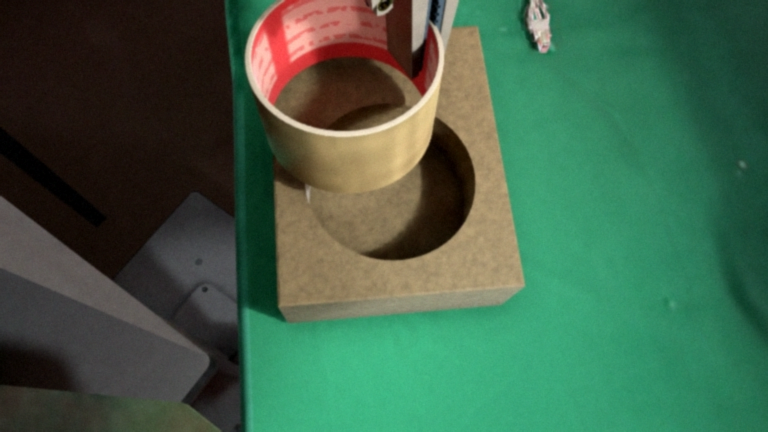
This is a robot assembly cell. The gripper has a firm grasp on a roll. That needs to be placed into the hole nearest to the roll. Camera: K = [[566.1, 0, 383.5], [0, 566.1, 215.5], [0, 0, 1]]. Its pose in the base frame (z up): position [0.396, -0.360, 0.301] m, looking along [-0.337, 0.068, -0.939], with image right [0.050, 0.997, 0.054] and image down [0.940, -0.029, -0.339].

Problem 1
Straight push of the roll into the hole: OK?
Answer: No. Swing the roll's top 2 degrees to the right and 4 degrees nearer to the camera, pivoting on its leading end. Move the roll 22.1 mm to the right and 24.5 mm nearer to the camera. Then push it straight in.
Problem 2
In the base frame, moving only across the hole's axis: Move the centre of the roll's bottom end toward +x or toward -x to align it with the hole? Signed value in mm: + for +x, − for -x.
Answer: 26.6
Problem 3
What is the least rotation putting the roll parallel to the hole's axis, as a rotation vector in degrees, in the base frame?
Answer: [-2, 5, 0]
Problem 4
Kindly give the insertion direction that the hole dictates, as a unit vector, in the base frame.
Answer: [0.00, 0.00, -1.00]
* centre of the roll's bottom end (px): [349, 119]
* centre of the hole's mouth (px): [390, 177]
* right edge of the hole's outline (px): [475, 183]
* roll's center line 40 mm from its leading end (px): [345, 65]
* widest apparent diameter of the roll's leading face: 167 px
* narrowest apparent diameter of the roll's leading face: 140 px
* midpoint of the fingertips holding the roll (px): [415, 52]
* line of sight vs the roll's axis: 34 degrees
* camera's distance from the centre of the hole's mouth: 27.8 cm
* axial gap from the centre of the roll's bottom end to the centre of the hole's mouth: 11.1 mm
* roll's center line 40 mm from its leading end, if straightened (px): [349, 71]
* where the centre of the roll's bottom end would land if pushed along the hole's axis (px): [349, 130]
